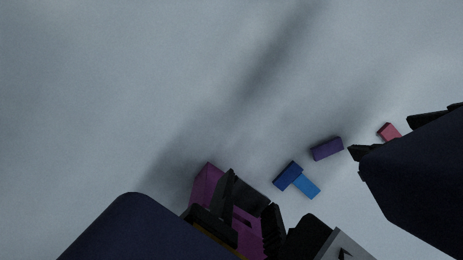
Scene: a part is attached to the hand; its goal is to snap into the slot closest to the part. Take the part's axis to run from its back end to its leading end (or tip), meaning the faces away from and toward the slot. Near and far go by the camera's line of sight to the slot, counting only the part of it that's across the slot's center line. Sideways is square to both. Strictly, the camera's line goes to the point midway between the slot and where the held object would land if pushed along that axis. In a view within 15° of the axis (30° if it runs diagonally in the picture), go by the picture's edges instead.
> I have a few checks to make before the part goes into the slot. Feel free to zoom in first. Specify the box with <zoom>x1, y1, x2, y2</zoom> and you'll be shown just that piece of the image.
<zoom>150, 140, 270, 260</zoom>
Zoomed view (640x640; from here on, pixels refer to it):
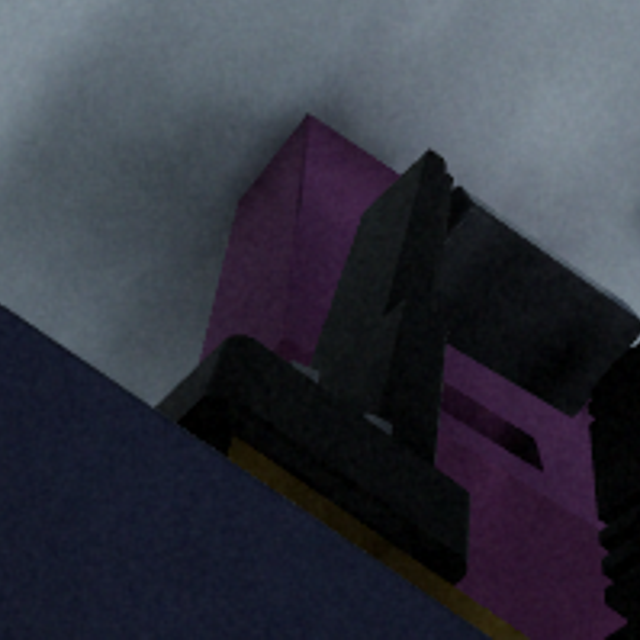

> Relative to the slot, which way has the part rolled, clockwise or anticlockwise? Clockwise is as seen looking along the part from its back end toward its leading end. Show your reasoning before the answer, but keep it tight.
Across its leading end, its midline runs from (379, 296) to (564, 407)
Matched to the slot, that would run from (372, 278) to (576, 427)
So it's rolled about 13° anticlockwise
So: Anticlockwise

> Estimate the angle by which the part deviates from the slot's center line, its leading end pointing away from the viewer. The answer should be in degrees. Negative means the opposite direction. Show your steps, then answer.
Leading end at (477, 355)
10 mm back along its center line: (518, 305)
If it were straight, that would be at (517, 308)
The difference has a component of 3.5 px away from the viewer
At about 2.23 px/mm, that's 3.5 / 2.23 = 1.6 mm
Its back end leans asin(1.6 / 10) = 9° that way, so its leading end points toward the viewer
So: -9

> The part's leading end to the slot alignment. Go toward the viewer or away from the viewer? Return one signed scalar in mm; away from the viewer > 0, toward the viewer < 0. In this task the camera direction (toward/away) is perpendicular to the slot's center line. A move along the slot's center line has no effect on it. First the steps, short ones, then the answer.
Leading end at (477, 355), slot at (442, 394)
Gap along the axis ≈ 16.2 mm
Pushed straight in, it lands at (414, 430)
Its miss has a component of 44.5 px toward the viewer
Scale that way ≈ 2.94 px/mm
Offset = 44.5 / 2.94 = 15.1 mm
So: 15.1

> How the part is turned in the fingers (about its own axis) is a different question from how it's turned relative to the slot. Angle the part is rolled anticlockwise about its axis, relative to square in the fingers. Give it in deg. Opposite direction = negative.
15

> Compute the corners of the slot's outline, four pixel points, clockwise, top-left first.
(338, 315), (535, 438), (544, 473), (338, 345)

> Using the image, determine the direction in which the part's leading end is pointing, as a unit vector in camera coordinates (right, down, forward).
[-0.64, 0.77, -0.04]
